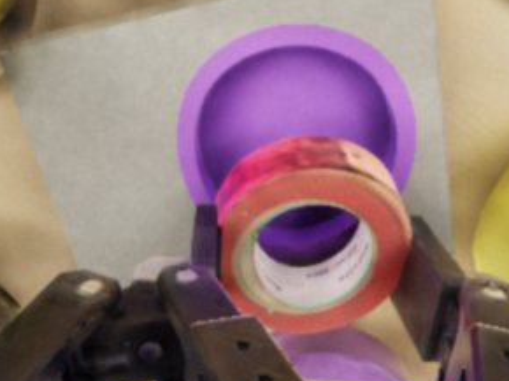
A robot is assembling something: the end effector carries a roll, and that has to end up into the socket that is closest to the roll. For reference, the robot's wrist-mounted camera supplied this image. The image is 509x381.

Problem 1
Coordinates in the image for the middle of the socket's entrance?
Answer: [292, 153]
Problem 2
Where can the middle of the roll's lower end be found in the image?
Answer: [304, 220]
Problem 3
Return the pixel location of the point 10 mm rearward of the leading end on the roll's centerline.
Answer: [308, 242]
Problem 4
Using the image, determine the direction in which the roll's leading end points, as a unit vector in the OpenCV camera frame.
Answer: [0.00, -0.58, 0.81]
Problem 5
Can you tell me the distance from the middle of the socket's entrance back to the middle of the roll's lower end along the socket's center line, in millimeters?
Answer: 5
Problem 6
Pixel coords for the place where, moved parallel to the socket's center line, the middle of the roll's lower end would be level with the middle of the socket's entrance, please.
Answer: [303, 212]
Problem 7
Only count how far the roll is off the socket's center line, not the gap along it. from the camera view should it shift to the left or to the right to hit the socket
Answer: to the left
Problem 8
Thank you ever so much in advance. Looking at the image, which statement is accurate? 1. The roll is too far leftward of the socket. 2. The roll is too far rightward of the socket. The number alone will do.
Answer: 2
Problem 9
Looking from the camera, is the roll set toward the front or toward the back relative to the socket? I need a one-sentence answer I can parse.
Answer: It is set toward the back.
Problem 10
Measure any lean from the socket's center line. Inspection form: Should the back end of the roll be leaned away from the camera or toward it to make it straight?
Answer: The back end should be leaned 9° toward the camera.
